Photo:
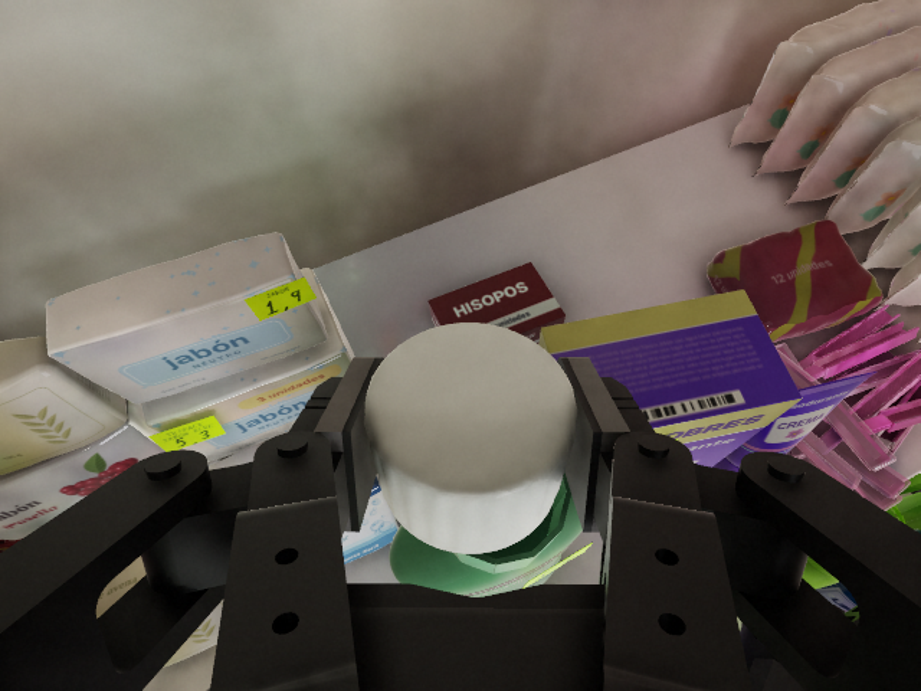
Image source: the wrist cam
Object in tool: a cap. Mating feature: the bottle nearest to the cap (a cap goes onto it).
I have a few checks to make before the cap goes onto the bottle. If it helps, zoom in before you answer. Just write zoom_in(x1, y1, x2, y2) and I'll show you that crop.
zoom_in(320, 361, 650, 691)
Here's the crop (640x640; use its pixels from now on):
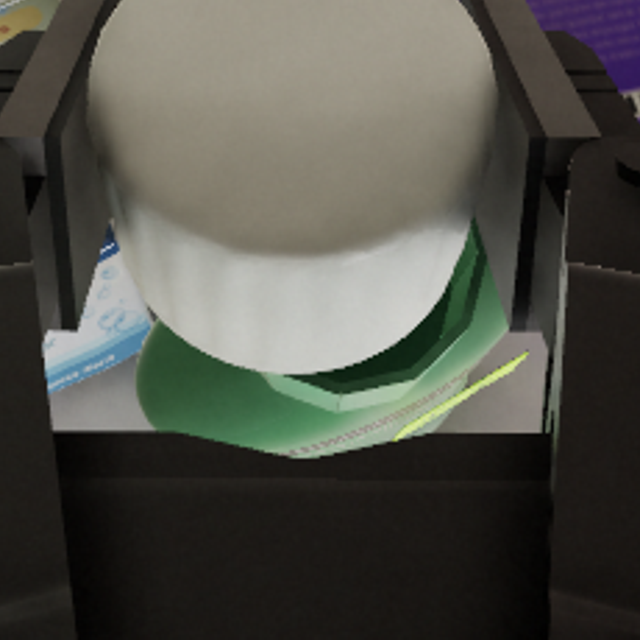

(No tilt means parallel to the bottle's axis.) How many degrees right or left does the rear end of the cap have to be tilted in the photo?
2° left.

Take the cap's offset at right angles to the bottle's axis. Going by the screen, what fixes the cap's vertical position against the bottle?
Bring it lower

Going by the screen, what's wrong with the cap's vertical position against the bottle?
It's high

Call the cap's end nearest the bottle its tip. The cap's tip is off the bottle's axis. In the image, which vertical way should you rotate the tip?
Up

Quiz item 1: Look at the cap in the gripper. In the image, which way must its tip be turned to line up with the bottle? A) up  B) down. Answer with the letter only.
A
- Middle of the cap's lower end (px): (290, 206)
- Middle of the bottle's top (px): (346, 245)
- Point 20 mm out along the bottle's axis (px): (350, 207)
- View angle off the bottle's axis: 12°
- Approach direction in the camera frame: [0.04, 0.45, 0.89]
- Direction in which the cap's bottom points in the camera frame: [0.00, 0.59, 0.81]

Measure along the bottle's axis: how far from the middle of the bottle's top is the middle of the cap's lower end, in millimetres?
Hard to tell when looking along the axis: probably 5 to 20 mm. A look from the side would settle it.
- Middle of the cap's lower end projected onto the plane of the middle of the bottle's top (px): (291, 225)
